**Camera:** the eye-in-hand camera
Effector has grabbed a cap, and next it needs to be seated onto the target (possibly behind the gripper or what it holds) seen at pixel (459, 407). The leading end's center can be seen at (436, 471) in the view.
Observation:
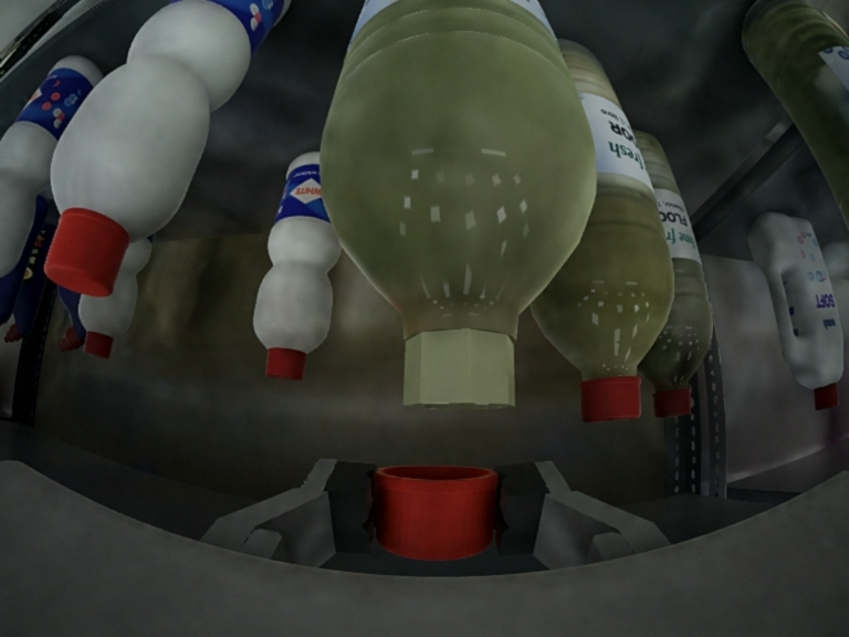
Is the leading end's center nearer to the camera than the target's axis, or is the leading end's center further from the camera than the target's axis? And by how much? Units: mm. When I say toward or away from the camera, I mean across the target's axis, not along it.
Can't tell exactly from this view: somewhere between 1.0 mm nearer and 15.0 mm further. I'd look again from closer, or from another side.
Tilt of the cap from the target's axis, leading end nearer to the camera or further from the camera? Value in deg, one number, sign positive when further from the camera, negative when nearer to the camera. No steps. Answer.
-1
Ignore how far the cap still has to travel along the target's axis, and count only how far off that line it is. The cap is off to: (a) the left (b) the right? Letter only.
a
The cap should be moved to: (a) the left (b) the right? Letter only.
b
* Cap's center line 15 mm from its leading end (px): (434, 528)
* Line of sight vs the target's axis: 86 degrees
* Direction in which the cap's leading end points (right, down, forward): [0.02, -0.96, 0.29]
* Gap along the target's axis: 16.0 mm
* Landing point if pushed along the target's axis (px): (437, 409)
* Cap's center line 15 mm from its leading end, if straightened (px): (434, 528)
